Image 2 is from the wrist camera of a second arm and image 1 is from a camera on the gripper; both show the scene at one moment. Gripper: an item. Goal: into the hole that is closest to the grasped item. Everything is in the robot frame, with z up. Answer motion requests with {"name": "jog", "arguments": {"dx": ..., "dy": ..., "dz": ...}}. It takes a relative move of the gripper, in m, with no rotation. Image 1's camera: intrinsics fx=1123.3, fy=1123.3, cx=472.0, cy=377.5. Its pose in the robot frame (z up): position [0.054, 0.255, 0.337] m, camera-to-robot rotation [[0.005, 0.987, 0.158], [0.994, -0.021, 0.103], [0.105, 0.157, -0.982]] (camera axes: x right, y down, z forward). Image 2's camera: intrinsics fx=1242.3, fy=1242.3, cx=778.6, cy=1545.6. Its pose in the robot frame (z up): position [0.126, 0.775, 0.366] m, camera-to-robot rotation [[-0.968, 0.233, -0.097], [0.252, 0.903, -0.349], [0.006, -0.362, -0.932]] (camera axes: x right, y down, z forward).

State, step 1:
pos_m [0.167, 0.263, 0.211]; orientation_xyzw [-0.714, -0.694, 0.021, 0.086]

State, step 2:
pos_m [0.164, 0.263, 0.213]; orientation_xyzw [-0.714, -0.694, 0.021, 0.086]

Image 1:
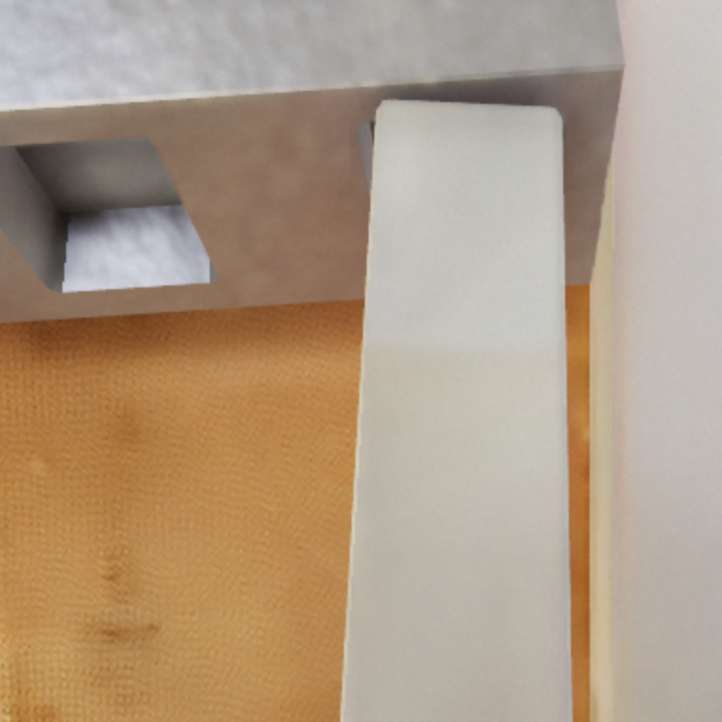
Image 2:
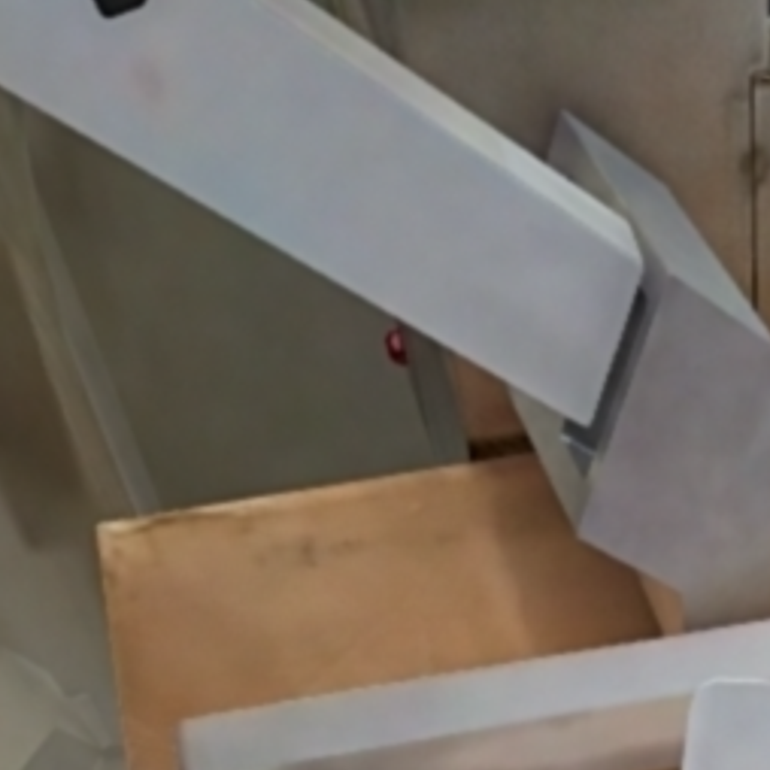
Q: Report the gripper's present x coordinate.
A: 0.164 m
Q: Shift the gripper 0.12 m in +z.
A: {"name": "jog", "arguments": {"dx": 0.000, "dy": 0.000, "dz": 0.120}}
